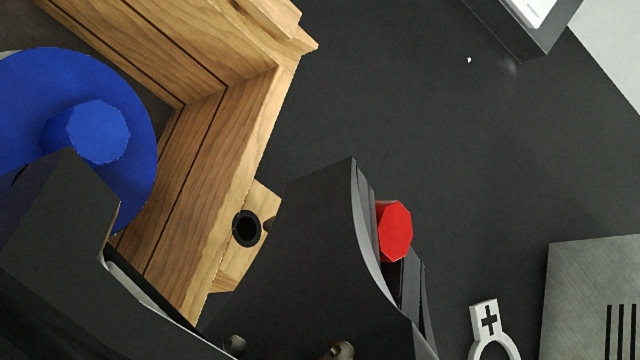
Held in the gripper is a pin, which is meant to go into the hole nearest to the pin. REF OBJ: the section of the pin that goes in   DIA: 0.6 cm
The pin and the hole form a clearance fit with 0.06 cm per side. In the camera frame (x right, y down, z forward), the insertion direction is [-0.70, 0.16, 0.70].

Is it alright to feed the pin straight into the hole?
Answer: No. Tilt the pin's tail end 9° toward the top of the picture and 2° toward the viewer, pivoting on its leading end. Shift the pin 4 mm toward the viewer. Then push it straight in.
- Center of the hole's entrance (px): [246, 228]
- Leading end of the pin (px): [265, 225]
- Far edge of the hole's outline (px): [256, 226]
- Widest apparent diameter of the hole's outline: 25 px
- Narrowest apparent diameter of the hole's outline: 19 px
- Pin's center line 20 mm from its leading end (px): [317, 227]
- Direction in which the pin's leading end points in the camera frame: [-0.75, 0.01, 0.67]
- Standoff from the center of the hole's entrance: 3 mm
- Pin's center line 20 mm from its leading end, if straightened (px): [313, 217]
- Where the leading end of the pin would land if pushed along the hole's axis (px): [257, 227]
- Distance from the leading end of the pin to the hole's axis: 4 mm
